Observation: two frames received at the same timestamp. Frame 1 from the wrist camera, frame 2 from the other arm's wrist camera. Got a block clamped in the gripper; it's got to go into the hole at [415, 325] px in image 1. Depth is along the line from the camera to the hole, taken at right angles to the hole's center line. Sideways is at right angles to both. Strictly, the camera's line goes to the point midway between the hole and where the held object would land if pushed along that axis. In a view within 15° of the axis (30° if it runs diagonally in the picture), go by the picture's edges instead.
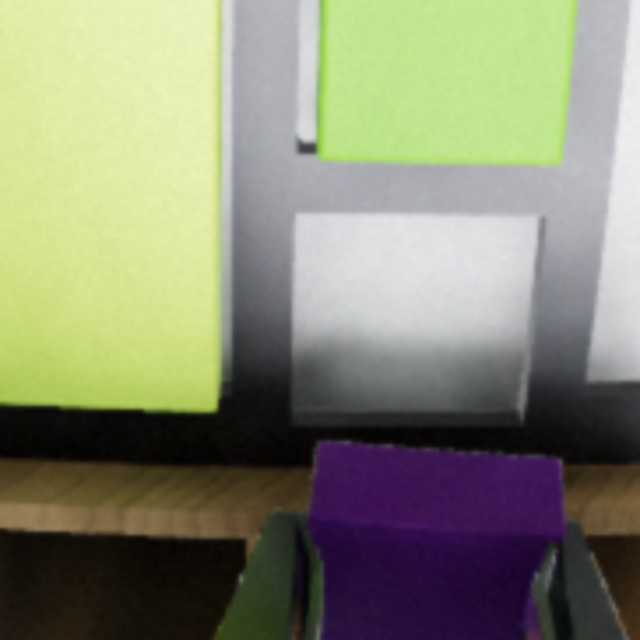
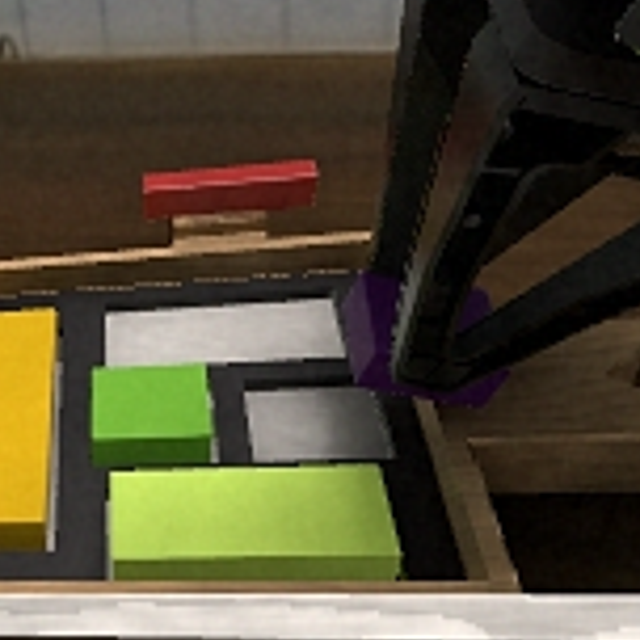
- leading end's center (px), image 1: [428, 519]
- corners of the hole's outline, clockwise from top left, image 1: [294, 212], [548, 215], [524, 425], [289, 425]
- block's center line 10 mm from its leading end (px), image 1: [425, 588]
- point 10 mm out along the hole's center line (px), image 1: [422, 367]
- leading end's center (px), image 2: [409, 355]
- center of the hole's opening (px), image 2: [315, 416]
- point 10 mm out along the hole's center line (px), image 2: [320, 383]
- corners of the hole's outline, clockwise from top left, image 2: [242, 380], [374, 373], [397, 457], [253, 462]
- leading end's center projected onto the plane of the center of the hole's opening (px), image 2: [397, 409]
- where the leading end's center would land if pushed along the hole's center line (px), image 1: [416, 444]
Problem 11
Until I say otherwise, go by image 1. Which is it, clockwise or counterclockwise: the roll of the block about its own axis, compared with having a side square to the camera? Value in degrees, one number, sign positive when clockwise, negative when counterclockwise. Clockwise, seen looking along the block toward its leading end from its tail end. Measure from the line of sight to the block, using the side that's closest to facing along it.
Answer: +5
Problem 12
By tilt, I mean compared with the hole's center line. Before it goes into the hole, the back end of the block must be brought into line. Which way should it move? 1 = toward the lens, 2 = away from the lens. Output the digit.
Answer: 1
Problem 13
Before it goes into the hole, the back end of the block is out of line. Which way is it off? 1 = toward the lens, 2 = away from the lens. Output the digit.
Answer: 2
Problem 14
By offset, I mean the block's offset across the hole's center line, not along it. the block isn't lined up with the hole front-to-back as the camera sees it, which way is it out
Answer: back, away from the camera
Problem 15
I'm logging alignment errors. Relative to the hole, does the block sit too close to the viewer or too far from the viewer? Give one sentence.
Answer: It sits too far from the viewer.
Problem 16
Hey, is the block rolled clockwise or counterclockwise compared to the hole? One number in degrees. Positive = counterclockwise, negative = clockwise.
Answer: -1
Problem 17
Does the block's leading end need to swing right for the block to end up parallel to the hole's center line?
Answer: no
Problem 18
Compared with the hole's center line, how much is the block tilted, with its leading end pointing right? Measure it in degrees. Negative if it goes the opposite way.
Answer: +9
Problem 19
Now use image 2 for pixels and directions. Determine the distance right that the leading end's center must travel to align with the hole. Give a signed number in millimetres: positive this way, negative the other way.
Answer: -17
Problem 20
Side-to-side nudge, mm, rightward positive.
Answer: -17 mm
